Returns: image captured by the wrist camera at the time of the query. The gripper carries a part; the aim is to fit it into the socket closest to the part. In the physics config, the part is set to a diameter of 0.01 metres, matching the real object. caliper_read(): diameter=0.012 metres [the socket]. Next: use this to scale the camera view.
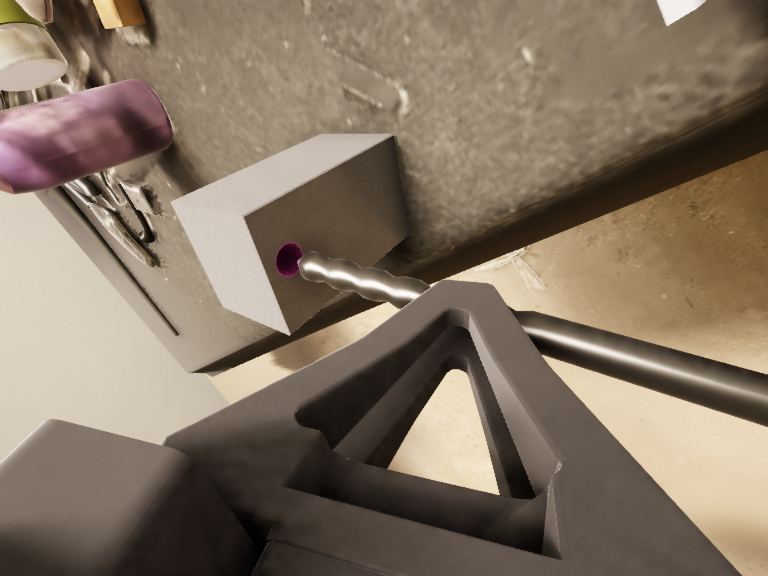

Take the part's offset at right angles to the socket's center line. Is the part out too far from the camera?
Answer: No
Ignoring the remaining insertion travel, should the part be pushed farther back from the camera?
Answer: Yes.
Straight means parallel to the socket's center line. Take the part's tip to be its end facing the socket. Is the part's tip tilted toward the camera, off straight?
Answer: Yes.
